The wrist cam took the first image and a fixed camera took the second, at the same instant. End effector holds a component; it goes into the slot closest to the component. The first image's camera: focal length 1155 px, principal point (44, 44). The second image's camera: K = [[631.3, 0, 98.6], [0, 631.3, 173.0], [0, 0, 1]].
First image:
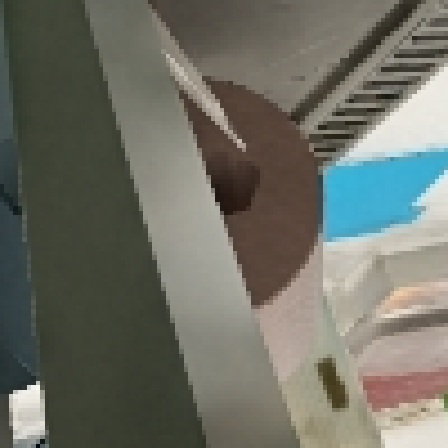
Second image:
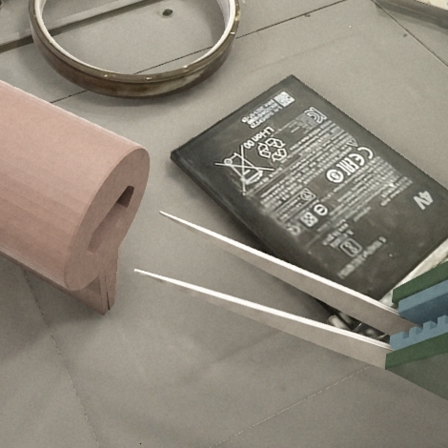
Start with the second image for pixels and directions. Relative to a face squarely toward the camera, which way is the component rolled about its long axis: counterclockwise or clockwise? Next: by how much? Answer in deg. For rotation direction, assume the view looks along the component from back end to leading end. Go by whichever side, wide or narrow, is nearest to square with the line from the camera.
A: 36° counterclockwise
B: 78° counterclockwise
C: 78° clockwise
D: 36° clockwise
D
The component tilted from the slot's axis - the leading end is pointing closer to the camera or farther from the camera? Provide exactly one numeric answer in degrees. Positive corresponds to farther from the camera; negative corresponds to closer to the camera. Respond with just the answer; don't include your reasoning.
-11
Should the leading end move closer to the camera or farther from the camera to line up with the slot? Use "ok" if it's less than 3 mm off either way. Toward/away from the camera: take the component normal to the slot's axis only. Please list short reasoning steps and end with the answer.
The second image: leading end at (147, 239), slot at (110, 219)
The first image: leading end at (179, 165), slot at (187, 194)
Let g be the gap along the axis, d the offset away from the second image's camera, and s the offset downward in the second image
s ≈ 0.2 mm
In the second image it looks 10.1 mm out along the axis: 0.96 g + 0.29 d = 10.1
In the first image it looks 4.2 mm out along the axis: 0.36 g + 0.79 d + 0.5 s = 4.2
Solving: g = 10.4 mm, d = 0.5 mm
Final answer: ok
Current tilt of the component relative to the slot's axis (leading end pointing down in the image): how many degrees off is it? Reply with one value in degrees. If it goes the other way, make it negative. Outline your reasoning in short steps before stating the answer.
Leading end at (147, 239)
50 mm back along its center line: (349, 323)
If it were straight, that would be at (349, 344)
The difference has a component of 19.9 px up in the image
At about 4.49 px/mm, that's 19.9 / 4.49 = 4.4 mm
Its back end leans asin(4.4 / 50) = 5° that way, so its leading end points down in the image
Final answer: 5
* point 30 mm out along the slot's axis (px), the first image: (164, 110)
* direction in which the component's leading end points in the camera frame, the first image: [0.38, 0.50, 0.78]
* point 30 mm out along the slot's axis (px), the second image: (221, 277)
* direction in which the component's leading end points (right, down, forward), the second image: [-0.92, -0.37, 0.15]
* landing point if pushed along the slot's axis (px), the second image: (110, 221)
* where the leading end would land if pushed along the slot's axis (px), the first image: (186, 192)
